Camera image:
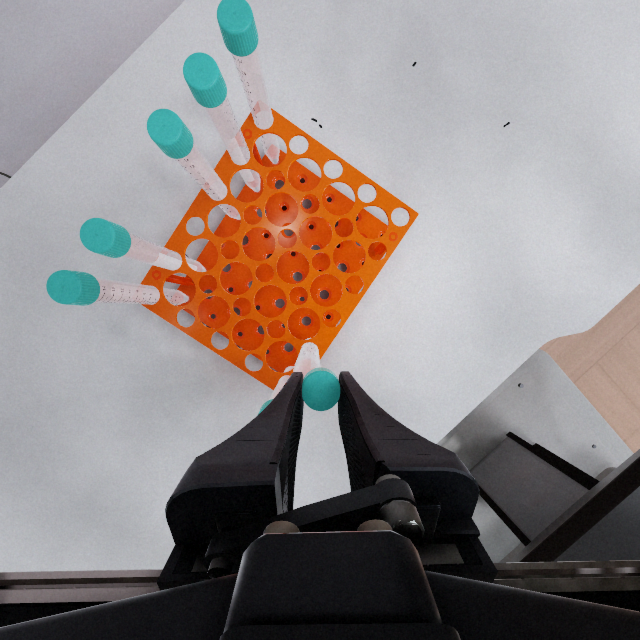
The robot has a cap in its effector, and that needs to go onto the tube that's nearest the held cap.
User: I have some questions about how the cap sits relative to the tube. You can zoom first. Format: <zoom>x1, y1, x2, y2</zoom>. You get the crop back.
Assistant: <zoom>260, 320, 360, 420</zoom>
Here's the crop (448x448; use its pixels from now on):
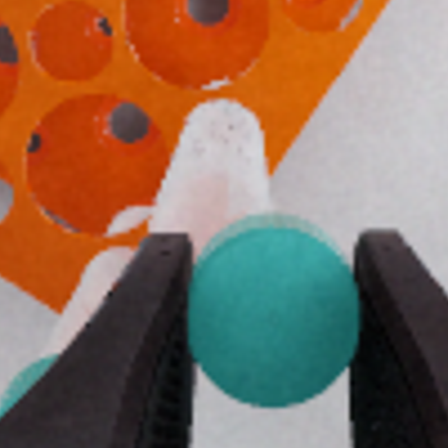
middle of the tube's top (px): (210, 231)
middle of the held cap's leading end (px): (271, 298)
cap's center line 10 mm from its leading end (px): (273, 317)
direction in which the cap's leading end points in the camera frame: [-0.01, 0.11, 0.99]
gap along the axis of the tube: 10.7 mm
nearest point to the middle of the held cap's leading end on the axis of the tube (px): (206, 256)
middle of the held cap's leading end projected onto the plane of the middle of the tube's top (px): (270, 269)
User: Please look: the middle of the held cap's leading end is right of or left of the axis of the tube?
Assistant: right
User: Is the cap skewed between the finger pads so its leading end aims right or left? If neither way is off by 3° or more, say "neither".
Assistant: neither
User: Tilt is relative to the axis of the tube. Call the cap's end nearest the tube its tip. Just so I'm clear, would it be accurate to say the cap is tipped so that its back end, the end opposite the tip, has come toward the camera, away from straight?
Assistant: Yes
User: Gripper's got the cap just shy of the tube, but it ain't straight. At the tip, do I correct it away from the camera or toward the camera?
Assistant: Toward
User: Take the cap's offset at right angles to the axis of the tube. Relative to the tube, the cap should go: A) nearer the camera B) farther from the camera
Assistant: A
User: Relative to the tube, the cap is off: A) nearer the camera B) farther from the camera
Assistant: B
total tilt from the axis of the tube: 9°
